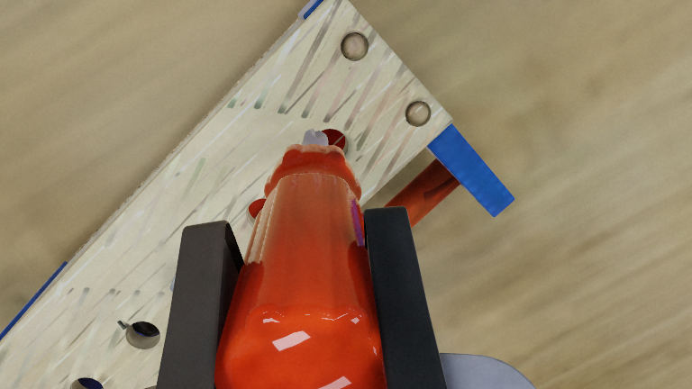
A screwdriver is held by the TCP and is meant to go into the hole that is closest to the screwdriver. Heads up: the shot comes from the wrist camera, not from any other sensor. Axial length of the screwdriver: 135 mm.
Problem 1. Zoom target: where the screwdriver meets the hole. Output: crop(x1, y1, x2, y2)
crop(240, 50, 380, 190)
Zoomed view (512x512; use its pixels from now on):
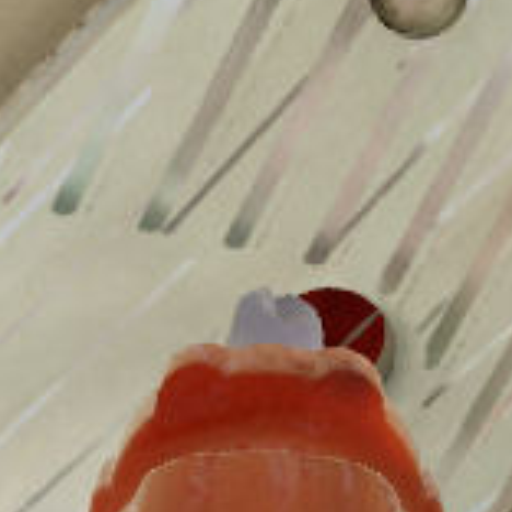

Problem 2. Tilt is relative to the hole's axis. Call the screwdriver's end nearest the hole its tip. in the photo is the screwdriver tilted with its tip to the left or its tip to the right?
right

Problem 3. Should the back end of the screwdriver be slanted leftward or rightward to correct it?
It should be slanted rightward.

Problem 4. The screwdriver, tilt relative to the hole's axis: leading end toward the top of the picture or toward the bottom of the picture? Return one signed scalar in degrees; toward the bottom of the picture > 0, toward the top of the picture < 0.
-1

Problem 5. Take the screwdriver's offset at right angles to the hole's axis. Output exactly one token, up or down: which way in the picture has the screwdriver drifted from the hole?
up

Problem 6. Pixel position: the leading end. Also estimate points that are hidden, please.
x=272, y=309

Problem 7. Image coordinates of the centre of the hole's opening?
x=328, y=352

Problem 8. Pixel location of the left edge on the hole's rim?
x=262, y=354

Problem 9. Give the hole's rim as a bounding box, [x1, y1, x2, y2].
[263, 288, 393, 415]

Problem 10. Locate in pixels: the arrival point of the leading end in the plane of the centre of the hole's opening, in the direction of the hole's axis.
x=266, y=283

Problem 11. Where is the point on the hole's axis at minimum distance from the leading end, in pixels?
x=338, y=381
